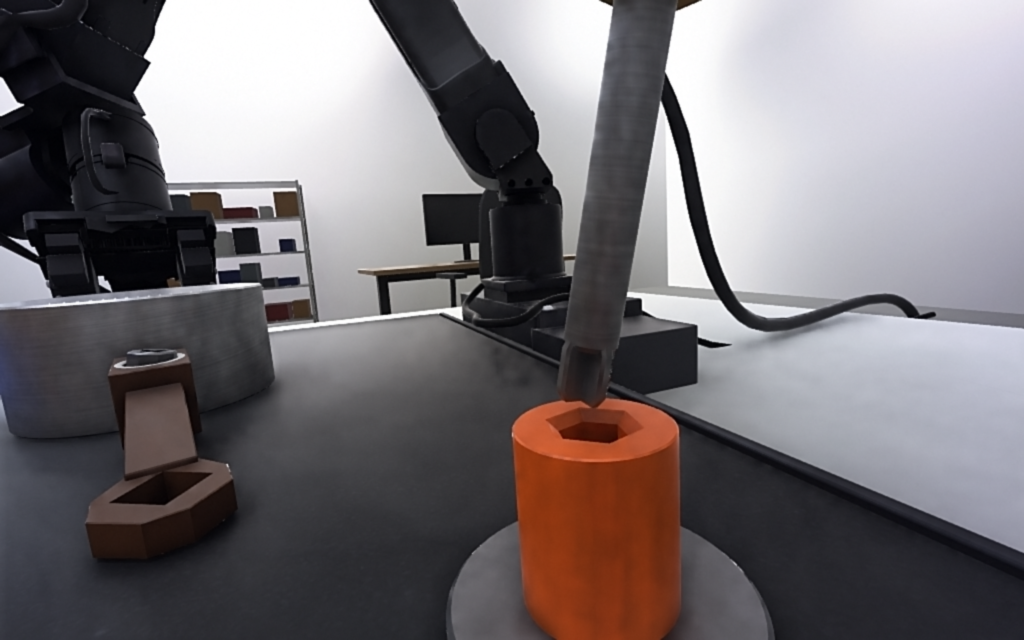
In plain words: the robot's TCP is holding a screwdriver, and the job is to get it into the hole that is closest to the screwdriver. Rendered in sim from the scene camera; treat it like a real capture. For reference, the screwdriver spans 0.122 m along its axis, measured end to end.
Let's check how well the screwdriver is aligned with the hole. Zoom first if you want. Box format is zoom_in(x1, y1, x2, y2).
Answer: zoom_in(510, 200, 780, 470)
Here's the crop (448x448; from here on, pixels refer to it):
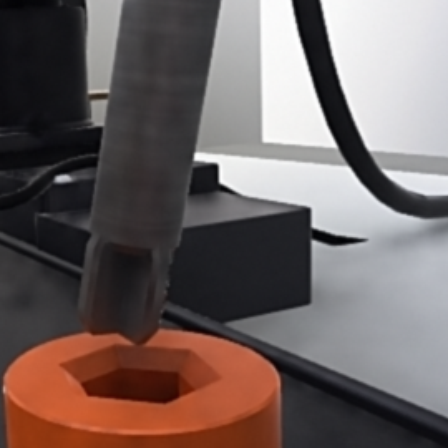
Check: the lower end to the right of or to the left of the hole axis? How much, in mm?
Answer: left, 1.8 mm
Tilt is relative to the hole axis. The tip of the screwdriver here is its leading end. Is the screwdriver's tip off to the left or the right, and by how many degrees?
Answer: The left, 11°
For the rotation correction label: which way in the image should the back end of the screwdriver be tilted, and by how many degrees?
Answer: Left, 11°
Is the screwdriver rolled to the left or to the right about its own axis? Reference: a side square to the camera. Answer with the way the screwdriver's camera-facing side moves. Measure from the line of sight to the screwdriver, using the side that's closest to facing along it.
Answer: left
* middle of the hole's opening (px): x=137, y=370
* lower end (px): x=118, y=330
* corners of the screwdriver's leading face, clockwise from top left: x=88, y=312, x=158, y=327, x=151, y=351, x=75, y=334
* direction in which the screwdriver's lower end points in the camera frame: [-0.12, 0.97, 0.20]
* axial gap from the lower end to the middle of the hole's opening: 4.8 mm
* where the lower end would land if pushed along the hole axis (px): x=120, y=375
